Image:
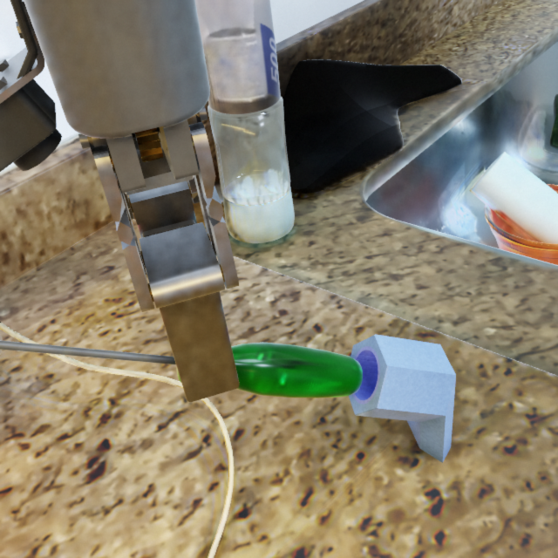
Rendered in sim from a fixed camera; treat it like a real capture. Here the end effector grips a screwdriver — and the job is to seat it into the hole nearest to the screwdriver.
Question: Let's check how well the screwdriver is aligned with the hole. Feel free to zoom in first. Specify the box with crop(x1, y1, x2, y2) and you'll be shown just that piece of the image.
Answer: crop(150, 280, 400, 530)
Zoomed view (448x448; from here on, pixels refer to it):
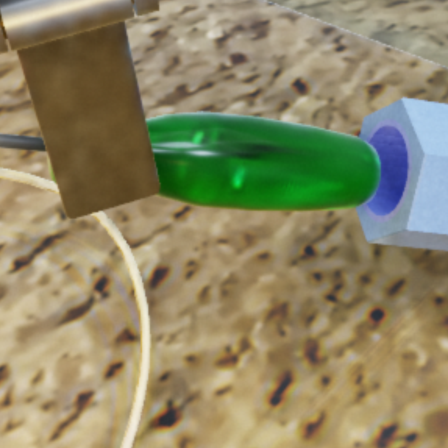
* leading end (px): x=368, y=174
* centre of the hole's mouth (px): x=384, y=170
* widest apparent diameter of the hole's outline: 91 px
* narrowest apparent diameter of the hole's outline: 46 px
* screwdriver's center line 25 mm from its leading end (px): x=286, y=166
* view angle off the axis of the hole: 60°
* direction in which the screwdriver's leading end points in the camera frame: [0.88, 0.14, 0.46]
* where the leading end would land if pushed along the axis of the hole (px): x=389, y=176

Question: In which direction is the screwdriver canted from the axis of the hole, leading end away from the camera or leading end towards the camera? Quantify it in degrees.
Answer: away, 5°

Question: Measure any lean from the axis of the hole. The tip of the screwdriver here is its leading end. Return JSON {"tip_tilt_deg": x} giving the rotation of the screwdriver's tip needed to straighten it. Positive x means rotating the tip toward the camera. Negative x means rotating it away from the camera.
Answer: {"tip_tilt_deg": 5}

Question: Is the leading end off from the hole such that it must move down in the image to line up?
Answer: no

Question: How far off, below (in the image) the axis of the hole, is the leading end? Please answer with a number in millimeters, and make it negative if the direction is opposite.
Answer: 1.5

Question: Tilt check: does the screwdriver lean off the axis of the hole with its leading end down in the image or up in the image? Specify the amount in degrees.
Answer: up, 2°

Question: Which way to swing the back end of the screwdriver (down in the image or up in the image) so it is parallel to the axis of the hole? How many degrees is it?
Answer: up, 2°

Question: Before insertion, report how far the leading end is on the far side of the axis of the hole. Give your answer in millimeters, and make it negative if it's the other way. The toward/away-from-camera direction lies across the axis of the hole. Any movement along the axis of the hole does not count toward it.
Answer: -3.0

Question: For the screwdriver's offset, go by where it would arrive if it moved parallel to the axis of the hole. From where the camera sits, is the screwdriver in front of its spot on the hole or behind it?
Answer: in front
